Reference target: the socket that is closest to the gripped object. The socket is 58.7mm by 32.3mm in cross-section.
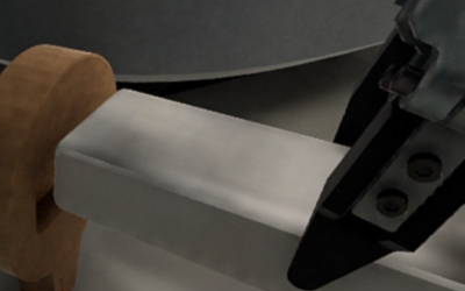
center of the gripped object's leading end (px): [85, 142]
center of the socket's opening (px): [71, 171]
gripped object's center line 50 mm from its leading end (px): [214, 184]
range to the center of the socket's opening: 21.3 cm
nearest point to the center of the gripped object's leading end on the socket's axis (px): [86, 176]
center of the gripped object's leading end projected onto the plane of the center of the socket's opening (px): [69, 137]
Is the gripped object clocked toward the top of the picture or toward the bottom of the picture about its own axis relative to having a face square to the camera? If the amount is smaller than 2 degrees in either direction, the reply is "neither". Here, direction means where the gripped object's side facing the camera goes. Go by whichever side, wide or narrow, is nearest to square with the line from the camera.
down
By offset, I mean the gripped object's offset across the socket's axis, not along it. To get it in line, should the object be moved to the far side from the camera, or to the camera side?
To the far side from the camera, 13 mm.
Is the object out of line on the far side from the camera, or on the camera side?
On the camera side, 13 mm.
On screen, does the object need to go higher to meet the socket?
No
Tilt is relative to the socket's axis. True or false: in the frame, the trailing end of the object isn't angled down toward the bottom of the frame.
False
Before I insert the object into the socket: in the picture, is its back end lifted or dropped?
Dropped
